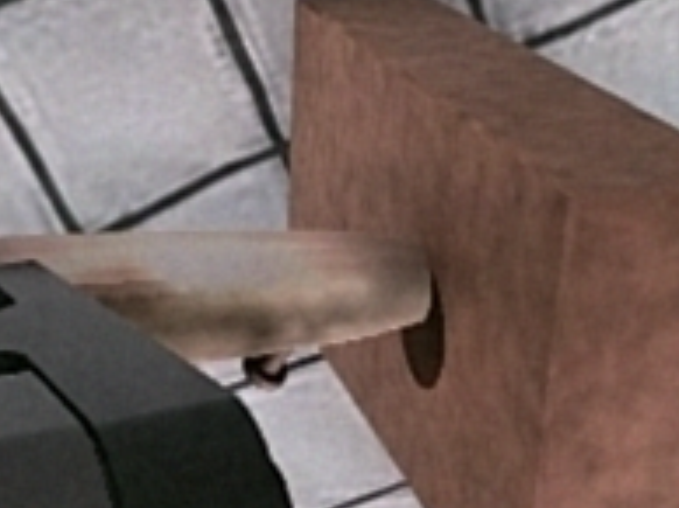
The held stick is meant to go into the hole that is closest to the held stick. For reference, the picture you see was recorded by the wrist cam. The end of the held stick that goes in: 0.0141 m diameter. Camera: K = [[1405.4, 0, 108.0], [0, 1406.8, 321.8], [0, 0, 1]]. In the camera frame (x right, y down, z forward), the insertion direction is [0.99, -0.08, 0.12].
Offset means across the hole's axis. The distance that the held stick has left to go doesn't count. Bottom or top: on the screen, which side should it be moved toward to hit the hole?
bottom
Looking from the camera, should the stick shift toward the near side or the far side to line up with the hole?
Far side
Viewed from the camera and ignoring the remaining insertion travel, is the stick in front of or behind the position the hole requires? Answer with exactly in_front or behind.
in_front
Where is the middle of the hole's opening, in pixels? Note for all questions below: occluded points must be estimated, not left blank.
[421, 324]
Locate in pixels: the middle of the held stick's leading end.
[417, 280]
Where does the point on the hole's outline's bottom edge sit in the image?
[426, 390]
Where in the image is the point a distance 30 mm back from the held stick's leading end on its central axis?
[177, 298]
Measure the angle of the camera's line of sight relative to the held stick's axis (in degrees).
71 degrees
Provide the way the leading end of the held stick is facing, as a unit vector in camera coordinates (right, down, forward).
[0.99, -0.08, 0.11]
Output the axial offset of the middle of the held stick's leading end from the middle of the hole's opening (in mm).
2 mm
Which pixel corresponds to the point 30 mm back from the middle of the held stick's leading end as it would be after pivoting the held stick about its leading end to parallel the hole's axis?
[177, 298]
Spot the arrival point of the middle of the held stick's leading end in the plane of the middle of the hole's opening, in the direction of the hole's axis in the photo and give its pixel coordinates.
[430, 279]
